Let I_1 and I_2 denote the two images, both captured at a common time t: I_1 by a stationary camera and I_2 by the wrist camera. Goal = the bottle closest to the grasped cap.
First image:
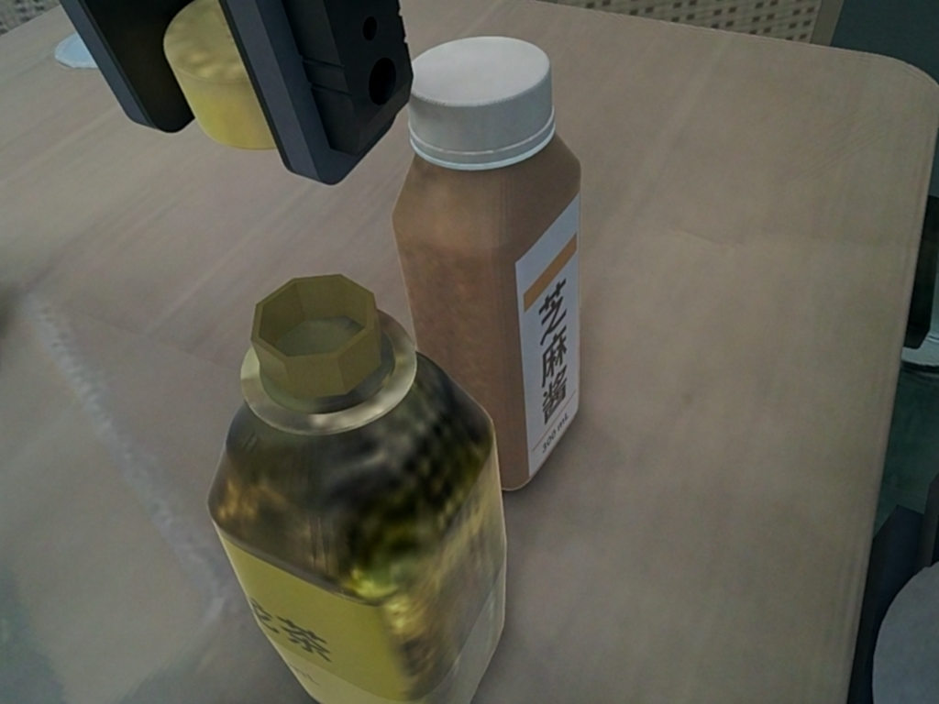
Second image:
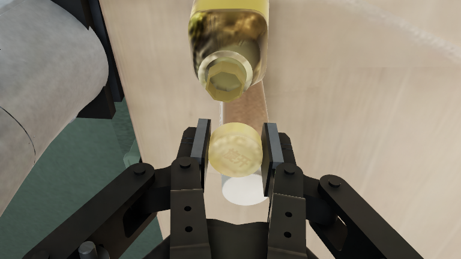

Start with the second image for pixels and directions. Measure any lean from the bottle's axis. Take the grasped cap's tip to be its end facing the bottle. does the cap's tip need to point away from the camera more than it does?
no

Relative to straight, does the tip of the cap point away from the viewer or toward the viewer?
away

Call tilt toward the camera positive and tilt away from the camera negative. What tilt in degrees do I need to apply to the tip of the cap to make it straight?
+6°

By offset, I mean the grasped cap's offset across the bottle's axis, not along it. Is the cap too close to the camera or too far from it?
Too far

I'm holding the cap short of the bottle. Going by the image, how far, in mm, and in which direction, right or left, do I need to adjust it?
9 mm, left
